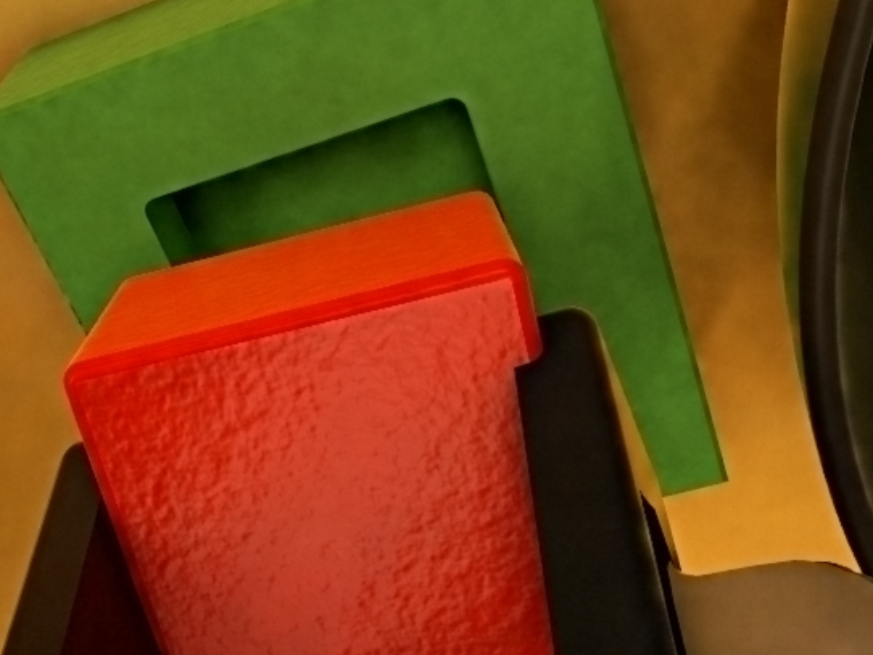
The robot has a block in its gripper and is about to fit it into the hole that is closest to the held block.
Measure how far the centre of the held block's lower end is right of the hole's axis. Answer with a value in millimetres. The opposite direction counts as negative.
0.2
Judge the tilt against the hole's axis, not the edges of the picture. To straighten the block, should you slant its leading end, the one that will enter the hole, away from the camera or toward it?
toward
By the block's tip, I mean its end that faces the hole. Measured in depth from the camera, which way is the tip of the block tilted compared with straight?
Away from the camera
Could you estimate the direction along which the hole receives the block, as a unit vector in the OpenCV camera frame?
[0.08, -0.52, 0.85]
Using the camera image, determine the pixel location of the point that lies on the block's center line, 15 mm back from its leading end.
[344, 467]
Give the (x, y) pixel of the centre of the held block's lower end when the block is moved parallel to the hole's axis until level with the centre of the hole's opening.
[354, 291]
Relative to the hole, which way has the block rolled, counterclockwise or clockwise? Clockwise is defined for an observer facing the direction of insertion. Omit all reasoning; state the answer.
Clockwise
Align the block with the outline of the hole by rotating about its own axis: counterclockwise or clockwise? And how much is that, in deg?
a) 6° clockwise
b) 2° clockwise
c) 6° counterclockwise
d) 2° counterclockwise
c
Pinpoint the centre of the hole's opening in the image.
[353, 290]
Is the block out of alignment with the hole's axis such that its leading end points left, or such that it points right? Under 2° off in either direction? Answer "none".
none
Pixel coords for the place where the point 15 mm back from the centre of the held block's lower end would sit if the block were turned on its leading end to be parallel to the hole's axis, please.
[339, 498]
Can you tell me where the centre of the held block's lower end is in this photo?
[346, 402]
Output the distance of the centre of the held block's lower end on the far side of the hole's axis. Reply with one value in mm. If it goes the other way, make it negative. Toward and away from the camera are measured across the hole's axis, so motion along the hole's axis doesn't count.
0.1
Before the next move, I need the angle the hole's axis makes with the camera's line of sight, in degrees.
29
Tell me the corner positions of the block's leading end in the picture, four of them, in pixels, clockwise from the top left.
[117, 278], [489, 184], [564, 519], [221, 592]
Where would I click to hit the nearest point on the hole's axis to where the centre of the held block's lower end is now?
[344, 400]
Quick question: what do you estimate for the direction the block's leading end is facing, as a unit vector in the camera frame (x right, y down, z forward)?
[0.06, -0.33, 0.94]
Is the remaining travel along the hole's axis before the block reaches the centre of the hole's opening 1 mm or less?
No
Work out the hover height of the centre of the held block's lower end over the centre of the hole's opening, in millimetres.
22.3
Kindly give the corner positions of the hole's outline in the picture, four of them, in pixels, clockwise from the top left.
[139, 203], [461, 93], [556, 373], [263, 453]
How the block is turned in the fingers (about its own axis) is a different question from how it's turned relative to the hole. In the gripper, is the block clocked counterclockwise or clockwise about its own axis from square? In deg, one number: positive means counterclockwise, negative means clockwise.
-5
